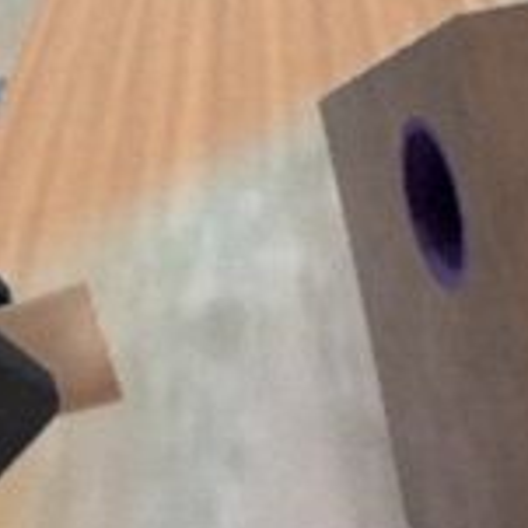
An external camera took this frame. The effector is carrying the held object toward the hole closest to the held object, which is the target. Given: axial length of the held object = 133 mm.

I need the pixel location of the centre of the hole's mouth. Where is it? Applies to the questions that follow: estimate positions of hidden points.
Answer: [431, 204]
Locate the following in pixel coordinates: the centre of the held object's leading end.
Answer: [105, 339]
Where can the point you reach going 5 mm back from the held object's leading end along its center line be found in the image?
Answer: [52, 355]
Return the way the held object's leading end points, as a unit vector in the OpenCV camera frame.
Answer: [0.94, -0.29, 0.17]
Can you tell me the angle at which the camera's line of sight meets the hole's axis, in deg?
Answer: 72.1°
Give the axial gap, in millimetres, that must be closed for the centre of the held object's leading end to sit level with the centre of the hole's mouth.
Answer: 32 mm
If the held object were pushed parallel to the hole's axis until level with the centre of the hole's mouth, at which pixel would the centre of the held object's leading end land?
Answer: [440, 259]
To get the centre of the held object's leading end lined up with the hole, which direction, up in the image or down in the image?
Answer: up
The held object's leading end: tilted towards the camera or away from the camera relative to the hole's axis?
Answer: away
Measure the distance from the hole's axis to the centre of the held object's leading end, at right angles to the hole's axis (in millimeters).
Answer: 5 mm
